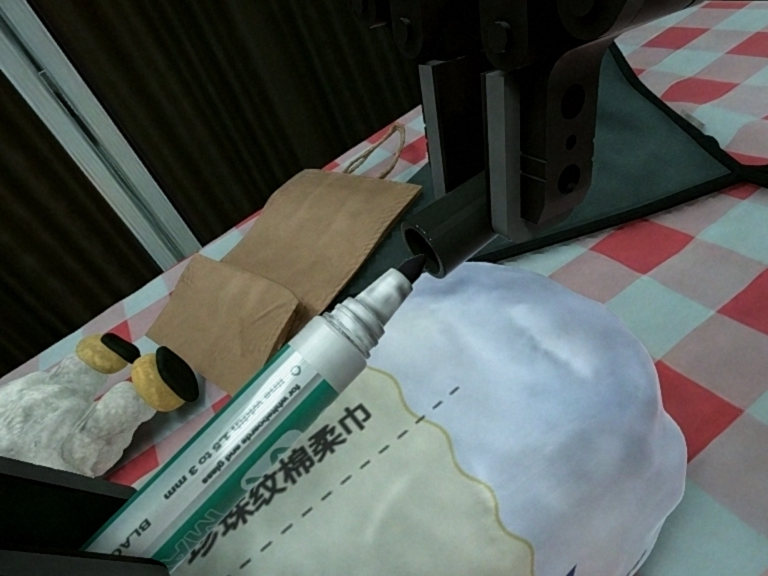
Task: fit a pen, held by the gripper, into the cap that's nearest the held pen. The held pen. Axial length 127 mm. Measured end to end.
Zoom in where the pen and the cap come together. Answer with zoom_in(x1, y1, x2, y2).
zoom_in(320, 200, 480, 360)
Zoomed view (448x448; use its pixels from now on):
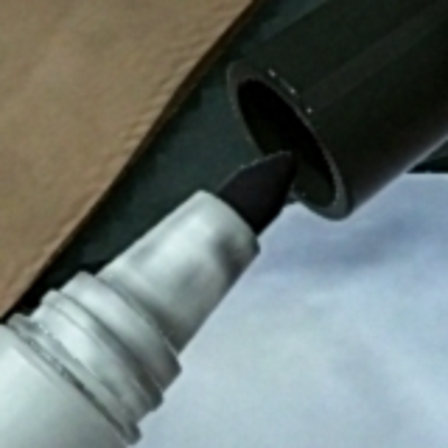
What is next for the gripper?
Swing the pen's back end 9° toward the top of the picture, pivoting on its leading end. Move the pen 3 mm further from the camera. Then guide it straight in.
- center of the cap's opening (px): [285, 143]
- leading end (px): [291, 158]
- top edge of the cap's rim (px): [241, 81]
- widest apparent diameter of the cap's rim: 151 px
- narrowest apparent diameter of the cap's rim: 50 px
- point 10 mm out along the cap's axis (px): [192, 210]
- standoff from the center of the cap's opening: 1 mm
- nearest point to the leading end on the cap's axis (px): [272, 153]
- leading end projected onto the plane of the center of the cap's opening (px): [305, 148]
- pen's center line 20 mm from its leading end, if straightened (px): [96, 300]
